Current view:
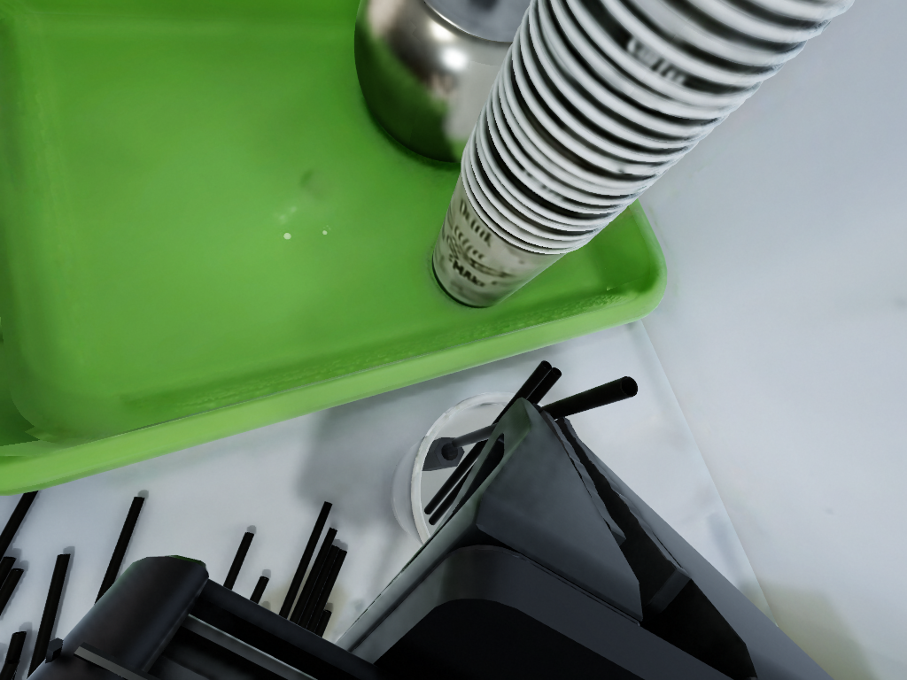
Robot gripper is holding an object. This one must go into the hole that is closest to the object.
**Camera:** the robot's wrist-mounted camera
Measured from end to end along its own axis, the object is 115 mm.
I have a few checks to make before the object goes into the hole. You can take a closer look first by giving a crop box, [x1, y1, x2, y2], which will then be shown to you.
[420, 400, 520, 500]
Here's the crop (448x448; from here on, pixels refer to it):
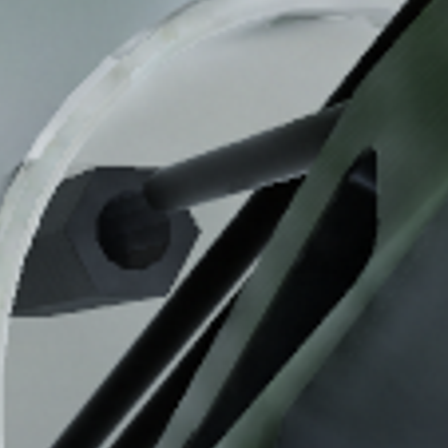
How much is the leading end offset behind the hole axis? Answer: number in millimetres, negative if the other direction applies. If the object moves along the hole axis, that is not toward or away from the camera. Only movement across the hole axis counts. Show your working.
Leading end at (164, 191), hole at (133, 230)
Gap along the axis ≈ 2.1 mm
Pushed straight in, it lands at (158, 193)
Its miss has a component of 33.9 px away from the viewer
Scale that way ≈ 9.88 px/mm
Offset = 33.9 / 9.88 = 3.4 mm
So: +3.4
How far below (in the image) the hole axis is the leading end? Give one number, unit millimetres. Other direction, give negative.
-2.7
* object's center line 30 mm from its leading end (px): (272, 155)
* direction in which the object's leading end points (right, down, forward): [-0.29, 0.30, 0.91]
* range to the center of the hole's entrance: 20.0 cm
